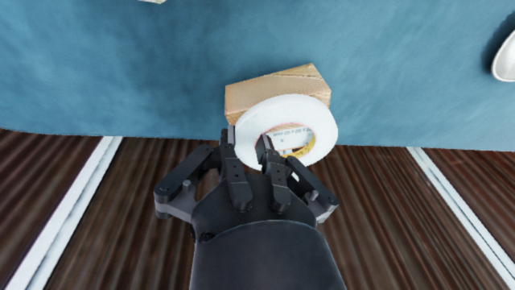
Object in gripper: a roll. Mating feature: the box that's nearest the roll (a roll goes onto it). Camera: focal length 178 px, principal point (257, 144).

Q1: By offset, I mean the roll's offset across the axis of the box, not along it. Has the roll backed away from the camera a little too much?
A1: Yes

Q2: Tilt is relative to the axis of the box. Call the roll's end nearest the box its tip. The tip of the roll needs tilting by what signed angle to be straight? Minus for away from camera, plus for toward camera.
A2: -2°

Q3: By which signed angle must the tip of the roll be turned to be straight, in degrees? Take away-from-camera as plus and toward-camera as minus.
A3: +2°

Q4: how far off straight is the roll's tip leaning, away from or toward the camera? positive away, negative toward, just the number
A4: -2°

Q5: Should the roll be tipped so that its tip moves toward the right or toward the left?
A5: Its tip should move toward the left.

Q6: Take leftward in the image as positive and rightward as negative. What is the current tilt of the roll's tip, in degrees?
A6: -2°
